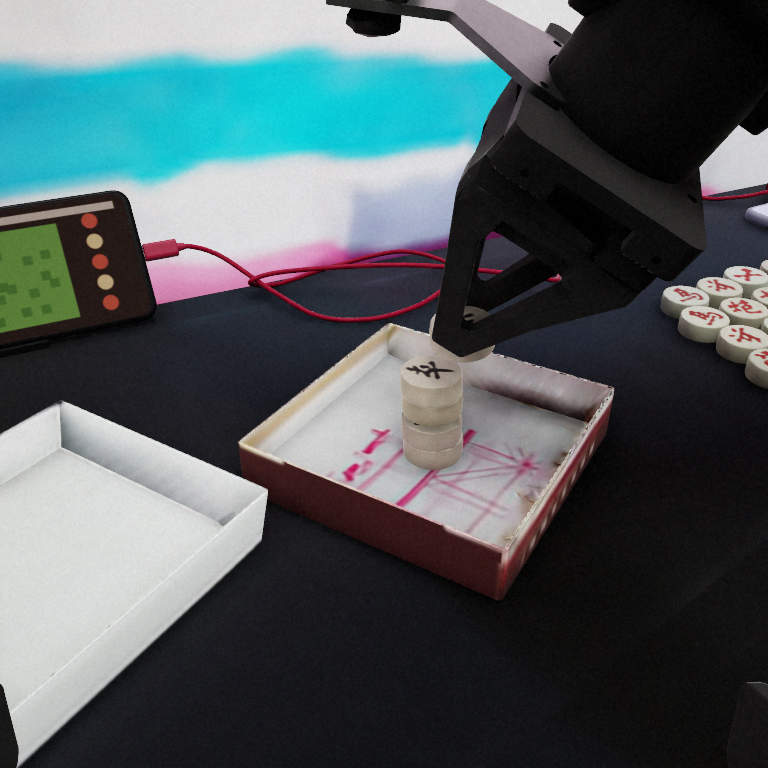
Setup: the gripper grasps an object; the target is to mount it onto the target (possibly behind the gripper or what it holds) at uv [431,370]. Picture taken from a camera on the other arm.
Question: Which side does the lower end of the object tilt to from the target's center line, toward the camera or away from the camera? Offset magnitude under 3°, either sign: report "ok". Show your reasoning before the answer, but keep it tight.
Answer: If it were straight, the object would be seen about 60° from end-on
It's seen about 54° from end-on
Its back end leans 60 - 54 = 6° toward the camera, so its lower end points away from the camera
Answer: Away
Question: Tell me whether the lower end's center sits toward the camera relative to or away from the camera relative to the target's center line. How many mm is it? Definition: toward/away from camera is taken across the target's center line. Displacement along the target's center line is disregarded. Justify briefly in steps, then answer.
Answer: Lower end at (462, 344), target at (431, 370)
Gap along the axis ≈ 15.2 mm
Pushed straight on, it lands at (460, 375)
Its miss has a component of 3.8 px toward the camera
Scale that way ≈ 1.26 px/mm
Offset = 3.8 / 1.26 = 3.0 mm
Answer: Toward, 3.0 mm
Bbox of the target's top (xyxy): [400, 354, 462, 387]
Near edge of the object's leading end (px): (462, 363)
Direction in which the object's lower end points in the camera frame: [0.04, 0.77, 0.63]
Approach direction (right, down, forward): [0.00, 0.84, 0.54]
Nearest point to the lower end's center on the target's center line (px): (432, 339)
